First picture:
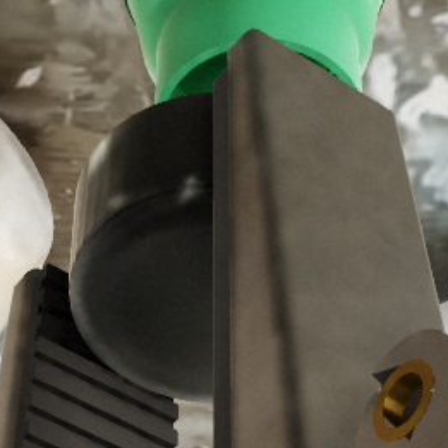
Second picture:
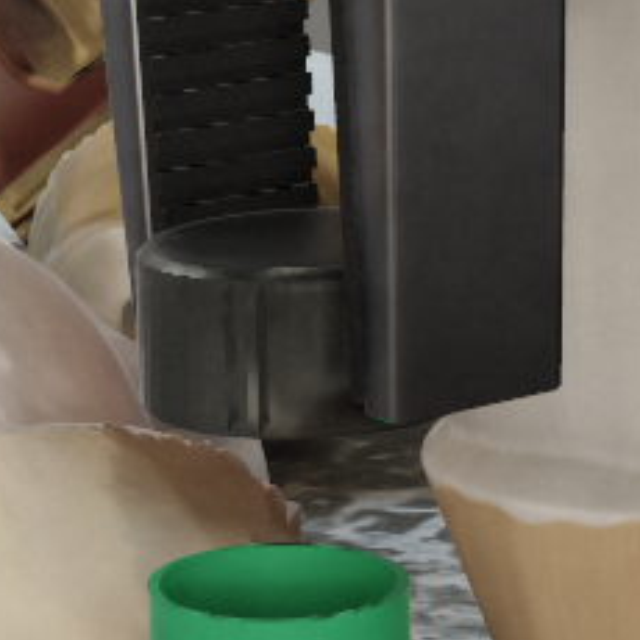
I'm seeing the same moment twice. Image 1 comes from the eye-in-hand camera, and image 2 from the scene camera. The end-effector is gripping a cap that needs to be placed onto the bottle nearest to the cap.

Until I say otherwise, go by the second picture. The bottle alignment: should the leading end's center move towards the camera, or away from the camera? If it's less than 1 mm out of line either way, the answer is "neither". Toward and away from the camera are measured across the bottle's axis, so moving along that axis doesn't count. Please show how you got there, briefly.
The second picture: leading end at (306, 396), bottle at (277, 581)
The first picture: leading end at (220, 208), bottle at (259, 127)
Let g be the gap along the axis, d the offset away from the second picture's camera, and s the offset to the right in the second picture
s ≈ 3.7 mm
In the second picture it looks 19.7 mm out along the axis: 0.95 g + 0.31 d = 19.7
In the first picture it looks -5.0 mm across the axis (right is positive): -0.95 d - 0.31 s = -5.0
Solving: g = 19.4 mm, d = 4.1 mm
Answer: Towards
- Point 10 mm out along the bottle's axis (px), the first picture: (260, 173)
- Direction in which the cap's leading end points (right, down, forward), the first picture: [0.04, -0.66, 0.75]
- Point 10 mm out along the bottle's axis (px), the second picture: (274, 491)
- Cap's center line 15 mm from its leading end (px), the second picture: (301, 259)
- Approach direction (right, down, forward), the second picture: [0.07, 0.97, 0.25]
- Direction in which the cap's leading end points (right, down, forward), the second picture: [0.08, 0.96, 0.25]
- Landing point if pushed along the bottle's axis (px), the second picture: (311, 568)
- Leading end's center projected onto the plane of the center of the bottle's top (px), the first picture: (220, 114)
